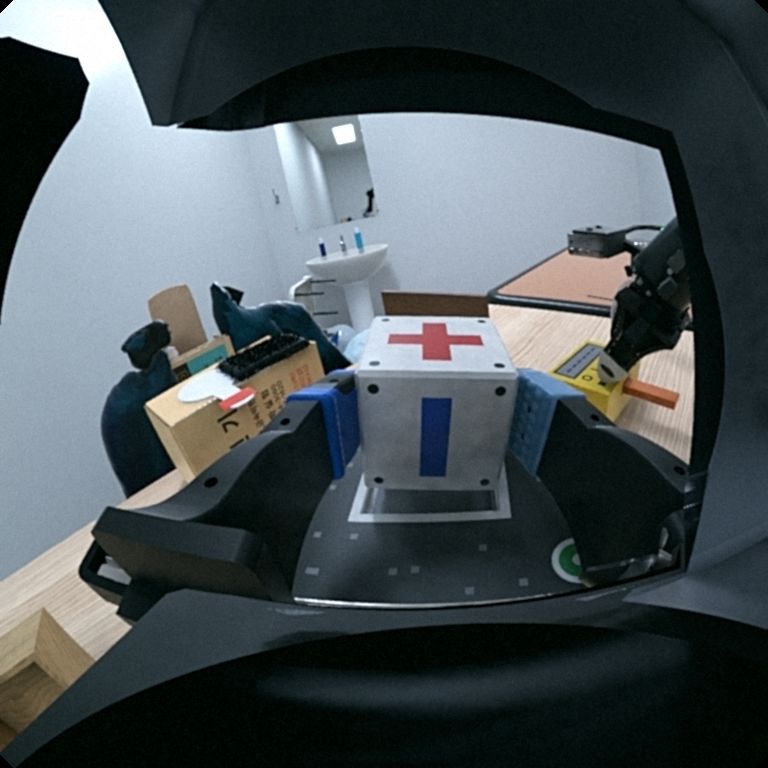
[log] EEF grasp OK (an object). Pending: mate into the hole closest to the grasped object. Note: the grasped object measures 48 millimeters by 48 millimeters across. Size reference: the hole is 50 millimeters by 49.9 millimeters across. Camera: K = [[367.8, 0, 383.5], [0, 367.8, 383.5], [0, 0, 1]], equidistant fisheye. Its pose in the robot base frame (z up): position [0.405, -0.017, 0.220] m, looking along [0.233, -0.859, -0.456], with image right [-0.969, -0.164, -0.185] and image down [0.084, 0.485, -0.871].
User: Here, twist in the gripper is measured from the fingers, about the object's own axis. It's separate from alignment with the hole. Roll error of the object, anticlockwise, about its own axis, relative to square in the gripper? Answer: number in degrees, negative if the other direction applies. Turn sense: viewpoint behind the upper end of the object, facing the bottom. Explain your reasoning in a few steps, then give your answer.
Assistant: Across its bottom, its midline runs from (372, 447) to (489, 449)
Square in the fingers, that would run from (371, 449) to (488, 448)
So it's rolled about 3° clockwise
Final answer: -3
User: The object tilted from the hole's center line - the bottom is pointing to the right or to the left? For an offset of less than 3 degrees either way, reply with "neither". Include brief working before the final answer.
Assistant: Bottom at (430, 449)
30 mm back along its center line: (433, 385)
If it were straight, that would be at (421, 384)
The difference has a component of 12.5 px to the right
At about 2.76 px/mm, that's 12.5 / 2.76 = 4.5 mm
Its upper end leans asin(4.5 / 30) = 9° that way, so its bottom points to the left
Final answer: left
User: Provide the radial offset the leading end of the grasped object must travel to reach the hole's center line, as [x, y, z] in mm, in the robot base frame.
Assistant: [-0.2, 4.1, 0.0]
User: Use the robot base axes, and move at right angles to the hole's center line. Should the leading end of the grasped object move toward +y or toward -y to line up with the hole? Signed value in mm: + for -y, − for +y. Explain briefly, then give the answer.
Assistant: Move to the right ≈ -0.4 mm, along [-0.99, -0.15, 0.00]
Move further from the camera ≈ -4.1 mm, along [0.15, -0.99, 0.00]
y: -0.4 × -0.15 + -4.1 × -0.99 = 4.1 mm
Final answer: -4.1
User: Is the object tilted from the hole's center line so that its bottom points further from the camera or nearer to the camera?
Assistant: further
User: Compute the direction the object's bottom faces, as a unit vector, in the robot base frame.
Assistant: [0.16, -0.02, -0.99]
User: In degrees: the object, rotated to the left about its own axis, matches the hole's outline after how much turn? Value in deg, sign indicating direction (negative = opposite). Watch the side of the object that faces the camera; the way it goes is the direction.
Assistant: +4
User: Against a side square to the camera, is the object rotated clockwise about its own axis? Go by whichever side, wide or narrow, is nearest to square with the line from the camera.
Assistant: no
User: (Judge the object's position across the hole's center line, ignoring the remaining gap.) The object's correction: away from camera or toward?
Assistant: Toward the camera.
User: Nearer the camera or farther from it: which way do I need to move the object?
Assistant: Nearer the camera.
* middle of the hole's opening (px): (432, 467)
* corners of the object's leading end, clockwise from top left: (378, 414), (482, 416), (497, 492), (364, 490)
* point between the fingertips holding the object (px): (433, 384)
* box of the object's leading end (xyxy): [364, 414, 497, 492]
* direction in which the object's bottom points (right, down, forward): [0.03, 0.86, 0.50]
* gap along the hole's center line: 6.0 mm
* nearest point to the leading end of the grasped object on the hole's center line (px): (430, 455)
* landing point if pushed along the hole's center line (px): (432, 460)
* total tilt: 9 degrees
